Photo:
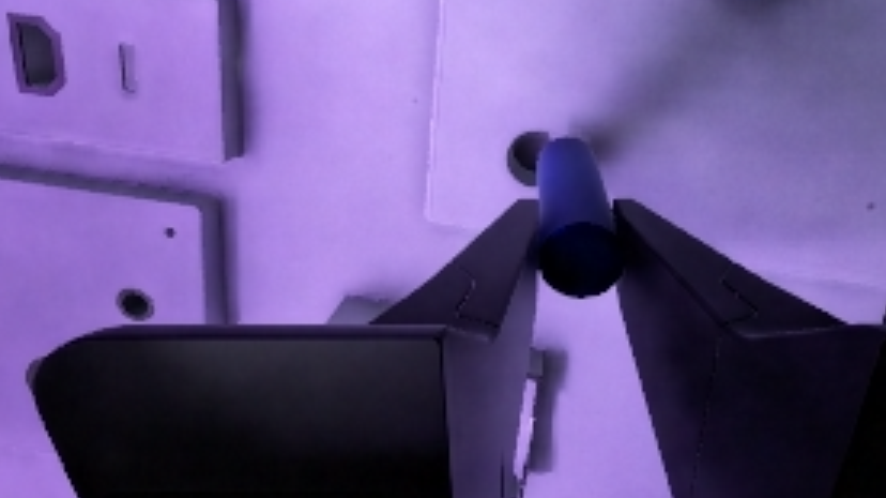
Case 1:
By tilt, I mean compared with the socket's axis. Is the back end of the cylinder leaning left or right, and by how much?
Right, 3.5°
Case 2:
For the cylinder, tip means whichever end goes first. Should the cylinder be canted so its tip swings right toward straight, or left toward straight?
Right
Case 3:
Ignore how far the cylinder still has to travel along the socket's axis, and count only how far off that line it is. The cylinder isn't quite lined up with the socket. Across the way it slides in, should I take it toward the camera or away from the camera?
away
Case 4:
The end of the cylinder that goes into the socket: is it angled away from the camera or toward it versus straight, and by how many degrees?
Toward the camera, 3.2°
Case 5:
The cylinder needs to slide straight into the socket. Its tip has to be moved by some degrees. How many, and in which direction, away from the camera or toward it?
3.2 degrees, away from the camera.
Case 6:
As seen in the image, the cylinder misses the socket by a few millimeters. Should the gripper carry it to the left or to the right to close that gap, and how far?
To the left, 9 mm
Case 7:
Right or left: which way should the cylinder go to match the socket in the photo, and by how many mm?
Left, 9 mm
